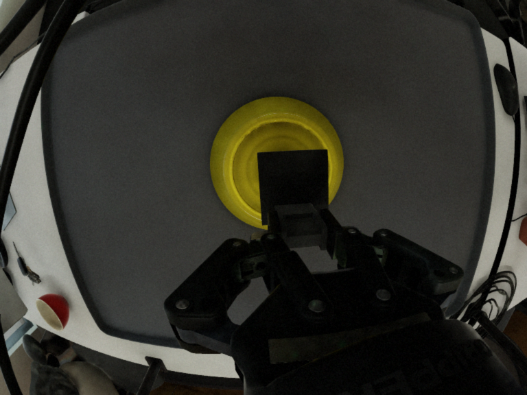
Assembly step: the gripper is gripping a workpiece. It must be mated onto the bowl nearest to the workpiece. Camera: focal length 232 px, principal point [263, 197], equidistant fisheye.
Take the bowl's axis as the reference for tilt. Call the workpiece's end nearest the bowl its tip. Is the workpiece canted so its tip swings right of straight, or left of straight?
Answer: Left
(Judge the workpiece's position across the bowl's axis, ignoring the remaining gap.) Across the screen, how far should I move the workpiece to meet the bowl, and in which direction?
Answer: 7.8 mm to the left
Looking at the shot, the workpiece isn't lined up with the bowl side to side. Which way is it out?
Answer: Right
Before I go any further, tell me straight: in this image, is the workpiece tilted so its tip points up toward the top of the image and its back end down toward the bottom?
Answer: Yes
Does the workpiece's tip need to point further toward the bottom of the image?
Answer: Yes
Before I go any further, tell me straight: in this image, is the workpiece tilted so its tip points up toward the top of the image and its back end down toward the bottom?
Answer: Yes
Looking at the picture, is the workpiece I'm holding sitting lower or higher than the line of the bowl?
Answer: lower
